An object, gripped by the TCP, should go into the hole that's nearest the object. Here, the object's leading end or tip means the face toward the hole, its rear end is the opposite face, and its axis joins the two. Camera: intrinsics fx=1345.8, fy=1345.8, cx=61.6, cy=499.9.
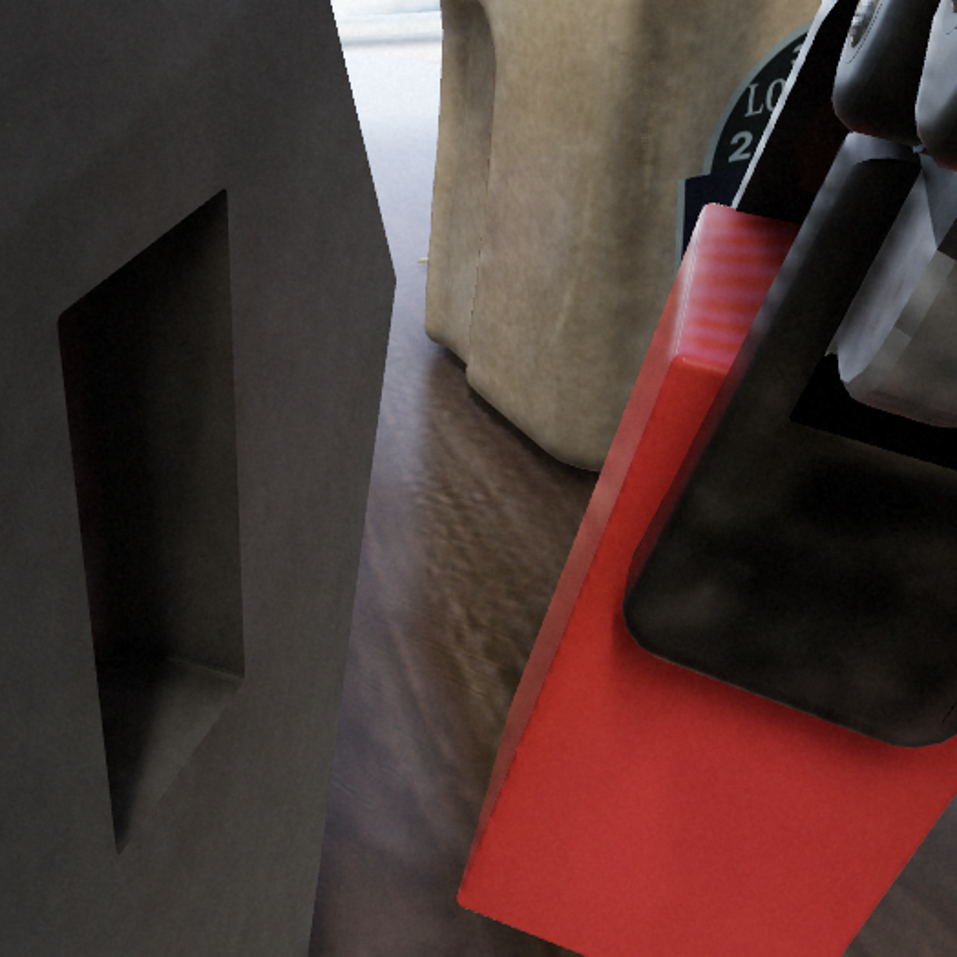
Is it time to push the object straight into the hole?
No. Tilt the object's rear end 5° toward the top of the picture and 11° nearer to the camera, pivoting on its leading end. Shift the object 5 mm toward the bottom of the picture and 1 mm nearer to the camera. Then slide it straight in.
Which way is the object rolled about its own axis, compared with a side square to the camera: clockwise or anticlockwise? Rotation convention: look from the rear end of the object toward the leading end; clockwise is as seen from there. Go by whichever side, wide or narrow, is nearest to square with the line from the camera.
Anticlockwise
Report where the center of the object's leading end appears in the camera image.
(571, 573)
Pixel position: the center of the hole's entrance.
(169, 535)
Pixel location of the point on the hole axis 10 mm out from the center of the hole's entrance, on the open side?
(261, 557)
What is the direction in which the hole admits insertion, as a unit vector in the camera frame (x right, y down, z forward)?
[-0.85, -0.20, 0.48]
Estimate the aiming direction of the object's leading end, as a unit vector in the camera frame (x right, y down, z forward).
[-0.90, -0.31, 0.30]
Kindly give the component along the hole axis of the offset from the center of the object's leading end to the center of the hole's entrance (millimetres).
38 mm
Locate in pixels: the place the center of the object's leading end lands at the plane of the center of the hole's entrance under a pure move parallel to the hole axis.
(185, 487)
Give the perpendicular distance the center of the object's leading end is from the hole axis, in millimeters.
5 mm
